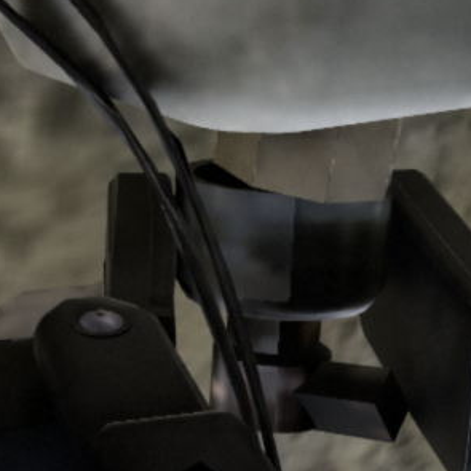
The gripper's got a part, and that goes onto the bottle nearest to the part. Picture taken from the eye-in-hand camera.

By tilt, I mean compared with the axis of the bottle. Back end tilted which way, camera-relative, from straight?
Toward the camera.
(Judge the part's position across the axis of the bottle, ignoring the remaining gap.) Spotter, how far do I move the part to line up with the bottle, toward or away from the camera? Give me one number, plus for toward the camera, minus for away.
+12 mm
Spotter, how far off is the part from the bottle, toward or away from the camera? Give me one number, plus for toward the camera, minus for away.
-12 mm
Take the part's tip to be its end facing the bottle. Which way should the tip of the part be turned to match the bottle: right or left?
Right
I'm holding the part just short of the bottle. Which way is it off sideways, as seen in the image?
Left.
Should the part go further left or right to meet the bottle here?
right
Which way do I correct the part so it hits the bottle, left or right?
right
